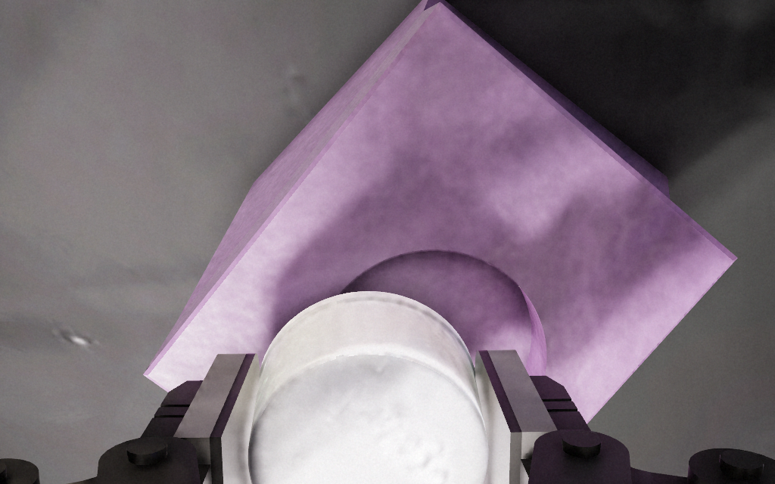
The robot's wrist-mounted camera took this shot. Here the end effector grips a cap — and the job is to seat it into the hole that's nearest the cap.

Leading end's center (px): (367, 392)
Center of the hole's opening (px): (430, 363)
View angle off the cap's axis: 28.3 degrees
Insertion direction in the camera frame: [-0.05, -0.22, 0.97]
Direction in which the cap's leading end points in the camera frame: [-0.04, -0.31, 0.95]
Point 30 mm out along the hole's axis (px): (448, 431)
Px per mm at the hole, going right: 5.2
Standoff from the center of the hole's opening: 6.3 mm
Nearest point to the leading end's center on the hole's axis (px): (433, 375)

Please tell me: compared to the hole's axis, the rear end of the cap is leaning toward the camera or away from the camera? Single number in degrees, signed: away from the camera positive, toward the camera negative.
5.5

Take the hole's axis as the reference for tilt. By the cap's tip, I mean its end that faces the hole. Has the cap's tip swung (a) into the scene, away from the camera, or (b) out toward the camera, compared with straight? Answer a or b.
b

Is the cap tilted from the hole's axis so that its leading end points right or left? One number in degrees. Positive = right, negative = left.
1.4

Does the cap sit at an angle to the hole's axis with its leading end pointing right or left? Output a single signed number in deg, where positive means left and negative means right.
-1.4

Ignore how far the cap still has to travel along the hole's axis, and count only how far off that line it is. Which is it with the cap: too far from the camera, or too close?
Too far from the camera, 1.1 mm.

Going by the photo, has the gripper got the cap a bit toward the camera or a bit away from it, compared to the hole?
A bit away from the camera, 1.1 mm.
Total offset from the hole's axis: 12.7 mm
